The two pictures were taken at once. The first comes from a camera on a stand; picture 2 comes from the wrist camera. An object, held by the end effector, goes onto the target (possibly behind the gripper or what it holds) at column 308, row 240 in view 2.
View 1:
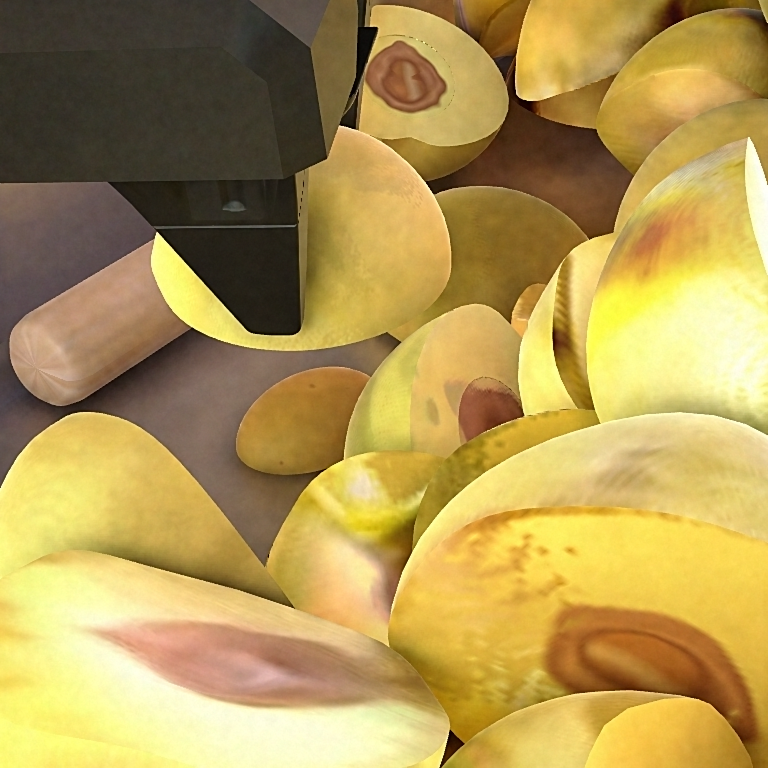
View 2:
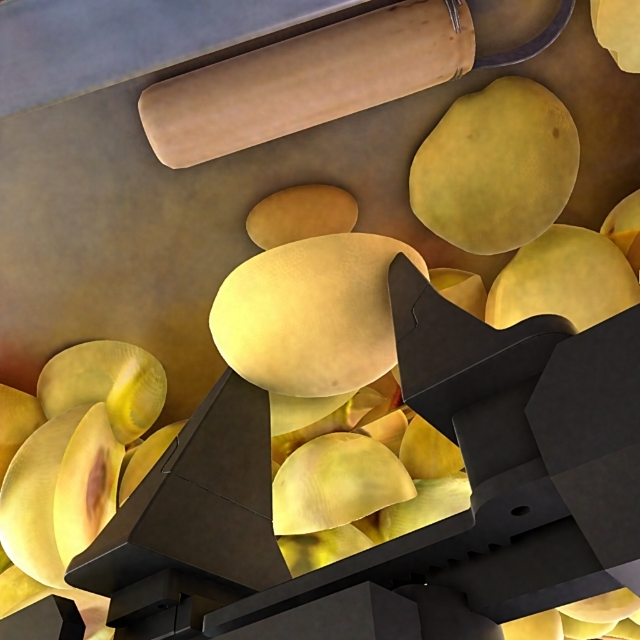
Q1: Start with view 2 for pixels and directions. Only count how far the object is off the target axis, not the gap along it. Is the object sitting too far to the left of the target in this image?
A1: Yes
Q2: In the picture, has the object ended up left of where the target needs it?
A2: Yes
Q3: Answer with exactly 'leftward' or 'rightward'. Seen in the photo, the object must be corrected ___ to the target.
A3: rightward
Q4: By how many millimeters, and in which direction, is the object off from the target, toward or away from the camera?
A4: 2.1 mm toward the camera
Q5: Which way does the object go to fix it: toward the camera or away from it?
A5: Away from the camera, 2.1 mm.
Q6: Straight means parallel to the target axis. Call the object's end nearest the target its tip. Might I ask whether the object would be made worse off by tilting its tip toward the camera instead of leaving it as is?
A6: Yes
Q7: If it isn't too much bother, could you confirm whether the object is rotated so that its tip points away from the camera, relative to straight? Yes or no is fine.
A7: No
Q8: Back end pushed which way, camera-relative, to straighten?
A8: Toward the camera.
